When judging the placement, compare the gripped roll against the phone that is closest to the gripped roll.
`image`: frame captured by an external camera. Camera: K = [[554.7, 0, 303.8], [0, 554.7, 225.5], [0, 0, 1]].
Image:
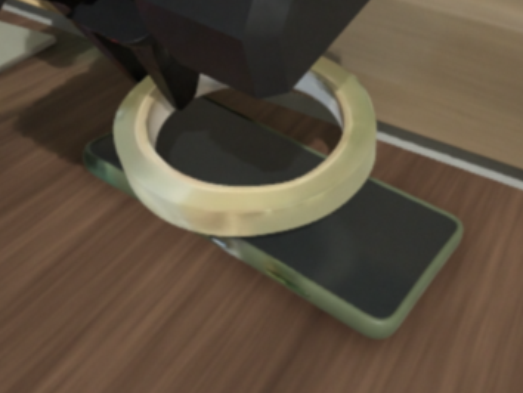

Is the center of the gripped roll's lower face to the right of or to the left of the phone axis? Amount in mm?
Left, 8 mm

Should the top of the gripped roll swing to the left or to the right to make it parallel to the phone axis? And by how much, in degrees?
Right, 6.7 degrees

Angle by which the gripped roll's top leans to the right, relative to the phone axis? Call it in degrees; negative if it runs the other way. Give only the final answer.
-6.7

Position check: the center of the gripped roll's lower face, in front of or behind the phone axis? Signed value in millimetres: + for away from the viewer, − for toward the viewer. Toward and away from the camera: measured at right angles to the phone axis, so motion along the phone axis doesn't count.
-4

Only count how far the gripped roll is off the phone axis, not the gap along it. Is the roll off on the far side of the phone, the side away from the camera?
No

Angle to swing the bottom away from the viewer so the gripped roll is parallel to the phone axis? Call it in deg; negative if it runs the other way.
-9.1

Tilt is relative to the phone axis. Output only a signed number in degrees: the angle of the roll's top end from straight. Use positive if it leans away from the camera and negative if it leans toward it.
-9.1
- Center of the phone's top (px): (268, 182)
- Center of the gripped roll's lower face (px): (251, 142)
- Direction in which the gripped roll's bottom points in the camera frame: [0.03, 0.62, 0.78]
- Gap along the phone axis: 24 mm
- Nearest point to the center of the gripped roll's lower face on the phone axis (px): (270, 138)
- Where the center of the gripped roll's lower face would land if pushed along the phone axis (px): (250, 187)
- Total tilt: 11.3 degrees
